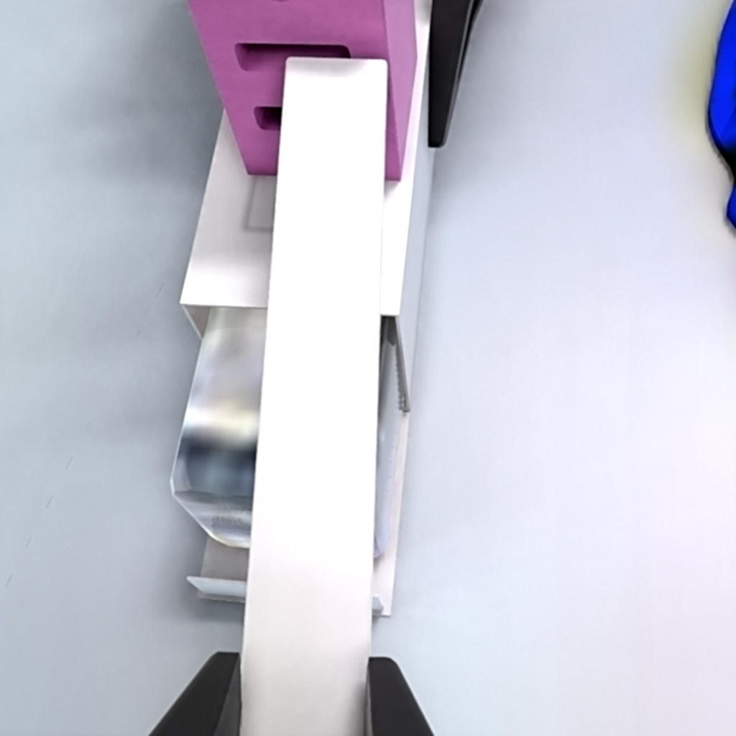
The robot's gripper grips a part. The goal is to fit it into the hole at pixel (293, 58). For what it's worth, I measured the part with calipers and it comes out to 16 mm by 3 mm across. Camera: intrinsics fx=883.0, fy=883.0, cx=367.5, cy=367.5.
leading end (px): (337, 63)
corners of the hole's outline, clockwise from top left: (232, 42), (348, 45), (353, 74), (240, 71)
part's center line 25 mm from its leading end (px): (329, 201)
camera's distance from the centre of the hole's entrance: 15.5 cm
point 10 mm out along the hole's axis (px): (283, 105)
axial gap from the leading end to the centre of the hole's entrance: 3.7 mm
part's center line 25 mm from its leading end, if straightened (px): (313, 191)
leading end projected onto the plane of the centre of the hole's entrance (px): (340, 45)
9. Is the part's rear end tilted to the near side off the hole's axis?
no
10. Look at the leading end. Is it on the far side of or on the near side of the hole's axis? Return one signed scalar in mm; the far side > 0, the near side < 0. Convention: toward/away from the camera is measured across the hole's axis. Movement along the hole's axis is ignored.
-5.2
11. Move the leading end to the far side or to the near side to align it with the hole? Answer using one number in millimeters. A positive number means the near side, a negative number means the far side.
-5.2
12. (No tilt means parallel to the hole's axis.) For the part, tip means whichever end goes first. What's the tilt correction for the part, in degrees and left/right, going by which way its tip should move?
6.3° right
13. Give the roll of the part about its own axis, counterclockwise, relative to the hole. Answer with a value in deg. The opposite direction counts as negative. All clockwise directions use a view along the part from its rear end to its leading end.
-6.3
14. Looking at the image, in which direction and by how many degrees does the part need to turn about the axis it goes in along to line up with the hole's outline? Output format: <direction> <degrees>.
counterclockwise 6.3
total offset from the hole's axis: 8.8 mm
